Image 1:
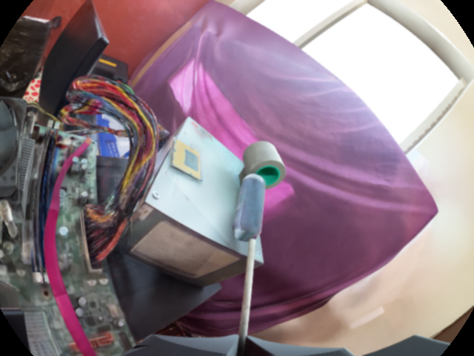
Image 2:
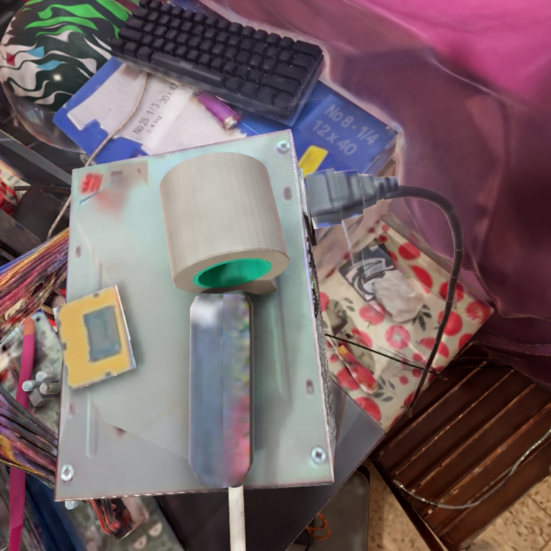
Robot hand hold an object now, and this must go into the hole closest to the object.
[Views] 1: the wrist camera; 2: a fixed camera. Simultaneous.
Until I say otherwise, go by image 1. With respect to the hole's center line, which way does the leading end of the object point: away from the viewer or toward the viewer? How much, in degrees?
away, 7 deg
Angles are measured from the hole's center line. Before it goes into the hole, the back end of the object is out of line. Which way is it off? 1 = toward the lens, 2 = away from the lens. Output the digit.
1
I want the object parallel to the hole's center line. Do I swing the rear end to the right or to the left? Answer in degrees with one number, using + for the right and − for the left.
14
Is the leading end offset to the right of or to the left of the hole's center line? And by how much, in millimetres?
left, 13.3 mm
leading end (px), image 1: [254, 180]
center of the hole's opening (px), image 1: [267, 176]
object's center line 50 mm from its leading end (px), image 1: [249, 222]
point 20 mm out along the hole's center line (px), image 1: [272, 190]
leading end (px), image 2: [222, 292]
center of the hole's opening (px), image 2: [232, 274]
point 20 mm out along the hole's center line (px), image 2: [244, 333]
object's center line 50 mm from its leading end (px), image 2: [224, 438]
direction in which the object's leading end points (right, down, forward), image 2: [-0.03, -0.99, 0.11]
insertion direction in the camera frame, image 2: [-0.21, -0.93, 0.30]
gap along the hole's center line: 1.8 mm
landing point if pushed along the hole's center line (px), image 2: [221, 288]
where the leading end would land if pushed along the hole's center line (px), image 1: [253, 179]
